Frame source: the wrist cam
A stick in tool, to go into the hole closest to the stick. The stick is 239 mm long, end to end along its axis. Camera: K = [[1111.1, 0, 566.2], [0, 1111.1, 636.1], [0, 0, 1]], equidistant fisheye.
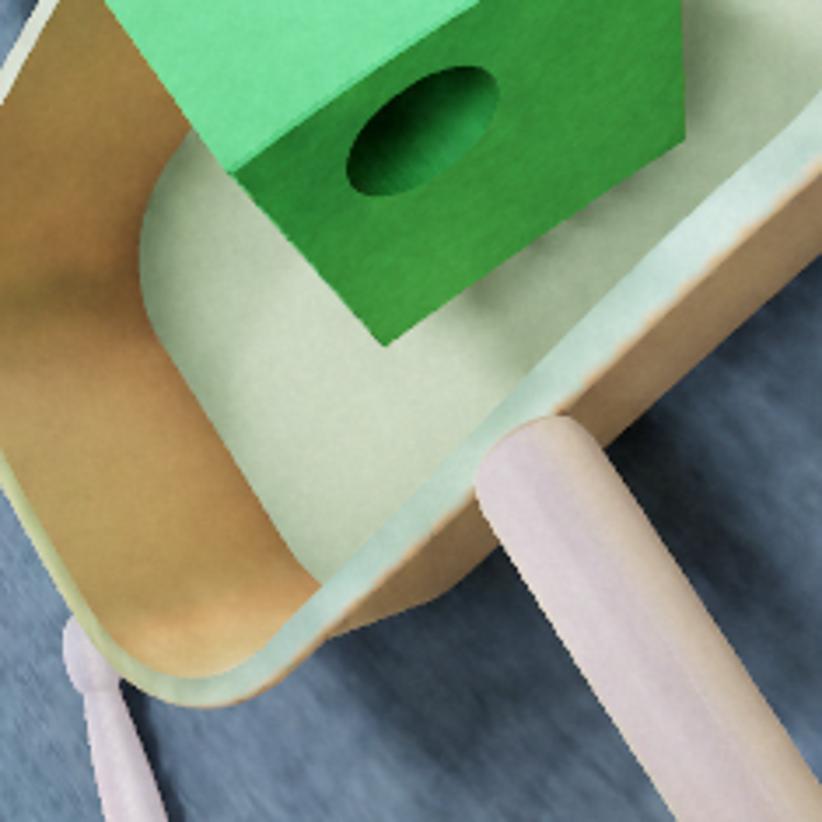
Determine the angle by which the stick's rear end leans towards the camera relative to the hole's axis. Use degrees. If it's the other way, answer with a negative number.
3.5
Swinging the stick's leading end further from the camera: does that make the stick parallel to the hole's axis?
No
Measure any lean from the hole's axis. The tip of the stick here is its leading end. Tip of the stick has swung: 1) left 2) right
2
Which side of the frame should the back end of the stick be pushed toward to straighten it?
Right
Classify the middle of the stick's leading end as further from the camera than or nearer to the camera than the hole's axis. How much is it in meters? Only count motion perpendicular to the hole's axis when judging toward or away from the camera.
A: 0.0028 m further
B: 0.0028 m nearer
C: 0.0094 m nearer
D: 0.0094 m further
D
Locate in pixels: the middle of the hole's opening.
(424, 133)
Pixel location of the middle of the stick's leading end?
(516, 441)
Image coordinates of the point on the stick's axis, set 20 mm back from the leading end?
(612, 583)
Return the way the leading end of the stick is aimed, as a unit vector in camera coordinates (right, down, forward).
[-0.54, -0.82, 0.17]
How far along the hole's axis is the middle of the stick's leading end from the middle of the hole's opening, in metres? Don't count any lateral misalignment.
0.0344 m
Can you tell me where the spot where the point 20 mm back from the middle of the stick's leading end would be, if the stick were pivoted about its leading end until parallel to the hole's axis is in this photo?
(618, 581)
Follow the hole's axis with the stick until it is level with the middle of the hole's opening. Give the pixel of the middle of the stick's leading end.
(359, 231)
